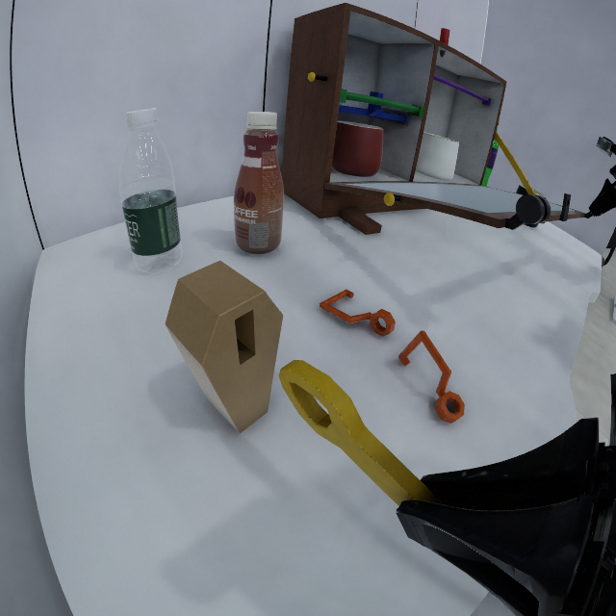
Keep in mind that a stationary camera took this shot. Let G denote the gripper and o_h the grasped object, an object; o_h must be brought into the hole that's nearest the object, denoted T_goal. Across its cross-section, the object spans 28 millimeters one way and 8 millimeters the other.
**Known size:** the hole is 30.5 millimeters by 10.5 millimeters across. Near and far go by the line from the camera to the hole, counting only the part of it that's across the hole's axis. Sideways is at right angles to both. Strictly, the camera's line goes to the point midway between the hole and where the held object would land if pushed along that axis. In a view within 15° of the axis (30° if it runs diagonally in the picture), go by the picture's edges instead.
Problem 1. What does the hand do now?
Tilt the object's rear end 9° toward the top of the picture and 9° toward the viewer, pivoting on its leading end. Shift the object 1.6 mm toward the bottom of the picture. Then push it straight in.
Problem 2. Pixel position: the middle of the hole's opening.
x=246, y=338
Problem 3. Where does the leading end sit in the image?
x=286, y=367
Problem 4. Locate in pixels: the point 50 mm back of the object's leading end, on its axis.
x=367, y=453
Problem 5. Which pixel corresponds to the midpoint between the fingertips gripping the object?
x=417, y=505
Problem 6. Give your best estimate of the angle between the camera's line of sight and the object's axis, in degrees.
74°
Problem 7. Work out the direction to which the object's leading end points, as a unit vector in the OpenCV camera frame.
[-0.67, -0.65, 0.36]
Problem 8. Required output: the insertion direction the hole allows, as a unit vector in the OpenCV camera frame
[-0.74, -0.48, 0.48]
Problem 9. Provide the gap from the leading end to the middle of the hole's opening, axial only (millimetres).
25.0 mm
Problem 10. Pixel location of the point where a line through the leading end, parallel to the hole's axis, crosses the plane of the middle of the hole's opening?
x=248, y=336
